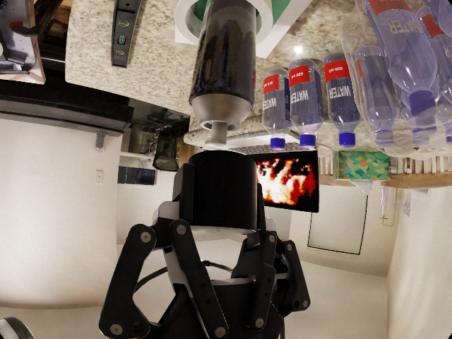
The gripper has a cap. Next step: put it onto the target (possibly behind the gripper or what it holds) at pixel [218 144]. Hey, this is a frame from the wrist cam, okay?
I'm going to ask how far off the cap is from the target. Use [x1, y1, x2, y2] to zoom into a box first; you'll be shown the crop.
[150, 110, 260, 220]
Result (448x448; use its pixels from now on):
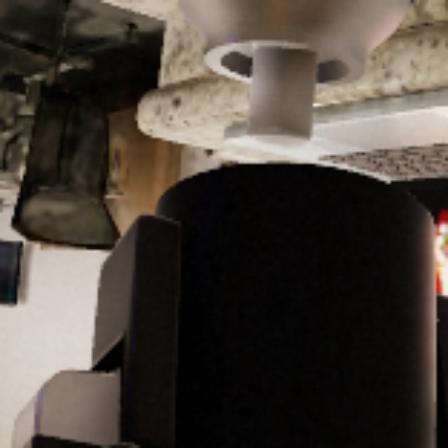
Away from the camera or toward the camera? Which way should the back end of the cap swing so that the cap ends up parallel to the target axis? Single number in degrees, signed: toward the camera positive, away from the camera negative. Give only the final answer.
-19.6
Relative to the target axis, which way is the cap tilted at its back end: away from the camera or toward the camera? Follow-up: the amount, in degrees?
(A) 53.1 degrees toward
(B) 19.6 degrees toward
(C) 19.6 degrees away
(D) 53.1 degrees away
B
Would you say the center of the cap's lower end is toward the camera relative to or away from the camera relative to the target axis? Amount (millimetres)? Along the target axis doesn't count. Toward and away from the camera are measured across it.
Unclear from this view: somewhere between 2 mm toward and 10 mm away. A closer look or another angle would help.
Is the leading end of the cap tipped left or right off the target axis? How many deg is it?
Left, 0.5 degrees
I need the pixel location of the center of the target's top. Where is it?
[278, 140]
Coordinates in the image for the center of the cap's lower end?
[293, 229]
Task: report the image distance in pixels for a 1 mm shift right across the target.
5.5
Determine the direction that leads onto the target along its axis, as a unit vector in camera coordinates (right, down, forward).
[0.07, -1.00, 0.07]
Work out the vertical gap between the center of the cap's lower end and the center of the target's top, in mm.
16 mm
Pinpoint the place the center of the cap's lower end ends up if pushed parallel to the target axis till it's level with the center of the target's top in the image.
[300, 145]
